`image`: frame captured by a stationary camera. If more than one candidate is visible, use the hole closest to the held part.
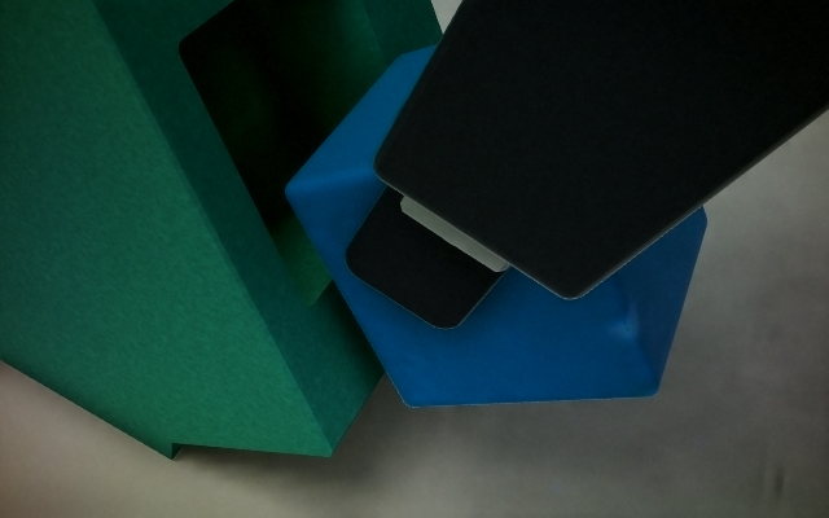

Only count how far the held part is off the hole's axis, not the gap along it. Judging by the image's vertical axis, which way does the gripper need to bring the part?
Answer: Up

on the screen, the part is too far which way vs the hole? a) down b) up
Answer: a

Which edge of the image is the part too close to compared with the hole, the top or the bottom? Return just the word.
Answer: bottom

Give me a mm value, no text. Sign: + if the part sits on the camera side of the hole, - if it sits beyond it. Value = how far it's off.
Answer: -14.4

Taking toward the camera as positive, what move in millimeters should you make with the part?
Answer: 14.4 mm

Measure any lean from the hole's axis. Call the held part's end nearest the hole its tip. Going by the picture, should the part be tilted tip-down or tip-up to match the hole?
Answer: tip-up
